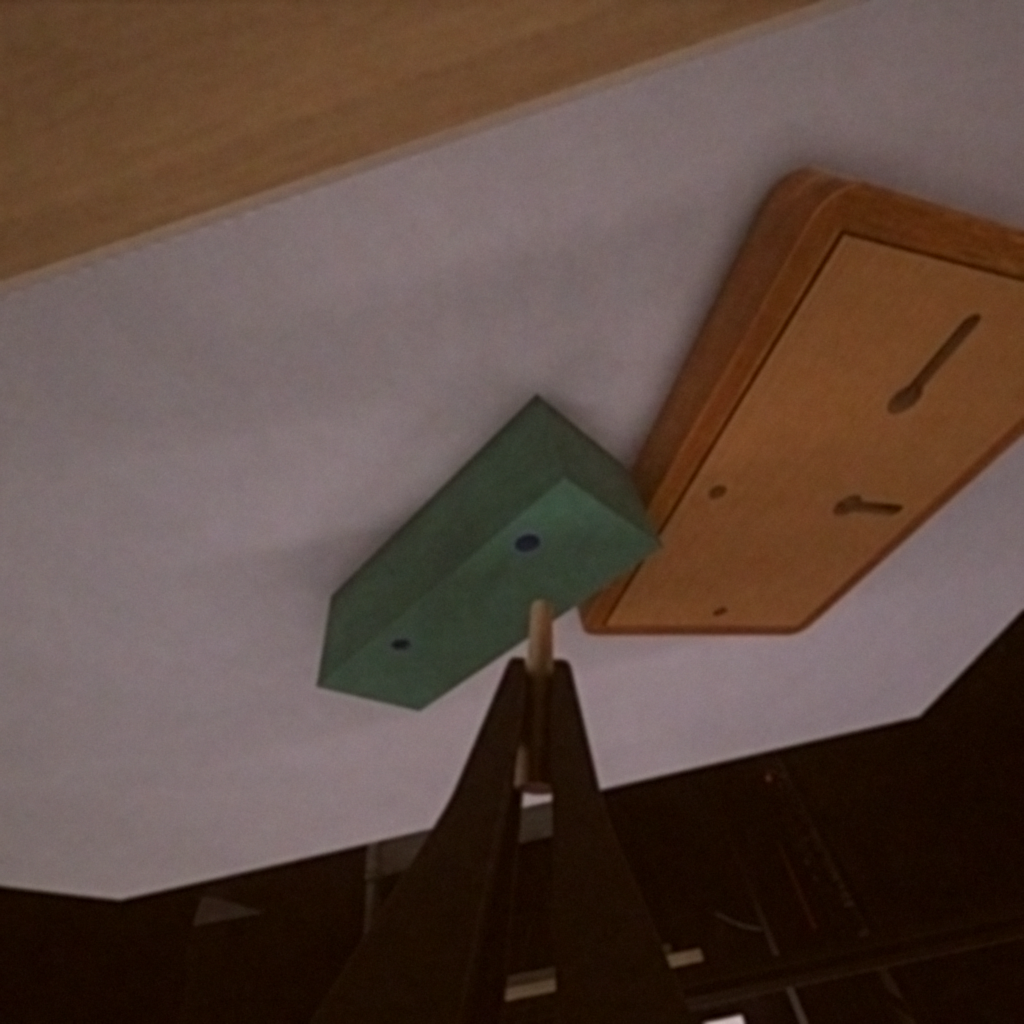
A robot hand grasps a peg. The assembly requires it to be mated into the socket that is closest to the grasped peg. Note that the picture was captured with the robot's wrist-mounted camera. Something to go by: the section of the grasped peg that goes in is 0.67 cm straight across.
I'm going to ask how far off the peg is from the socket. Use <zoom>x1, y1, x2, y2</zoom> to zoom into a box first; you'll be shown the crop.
<zoom>380, 480, 660, 760</zoom>
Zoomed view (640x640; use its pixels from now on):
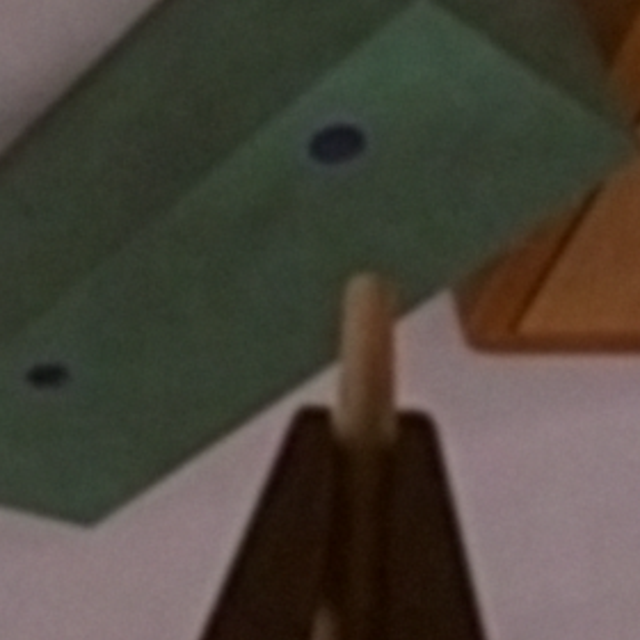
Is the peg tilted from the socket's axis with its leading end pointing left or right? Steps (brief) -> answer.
Leading end at (370, 287)
30 mm back along its center line: (360, 573)
If it were straight, that would be at (432, 567)
The difference has a component of 72.5 px left
At about 11.25 px/mm, that's 72.5 / 11.25 = 6.4 mm
Its back end leans asin(6.4 / 30) = 12° that way, so its leading end points right
Final answer: Right
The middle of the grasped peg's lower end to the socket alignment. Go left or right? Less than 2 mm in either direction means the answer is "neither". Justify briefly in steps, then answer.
Leading end at (370, 287), socket at (337, 144)
Gap along the axis ≈ 20.9 mm
Pushed straight in, it lands at (339, 145)
Its miss has a component of 1.8 px right
Scale that way ≈ 8.21 px/mm
Offset = 1.8 / 8.21 = 0.2 mm
Final answer: neither
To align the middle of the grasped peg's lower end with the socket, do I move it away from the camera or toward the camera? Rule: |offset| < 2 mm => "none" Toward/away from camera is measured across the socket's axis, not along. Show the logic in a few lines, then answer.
Leading end at (370, 287), socket at (337, 144)
Gap along the axis ≈ 20.9 mm
Pushed straight in, it lands at (339, 145)
Its miss has a component of 1.2 px away from the camera
Scale that way ≈ 5.44 px/mm
Offset = 1.2 / 5.44 = 0.2 mm
Final answer: none
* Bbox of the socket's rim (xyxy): [306, 123, 367, 165]
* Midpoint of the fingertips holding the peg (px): (367, 433)
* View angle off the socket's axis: 49°
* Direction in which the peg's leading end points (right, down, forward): [0.08, -0.71, 0.70]
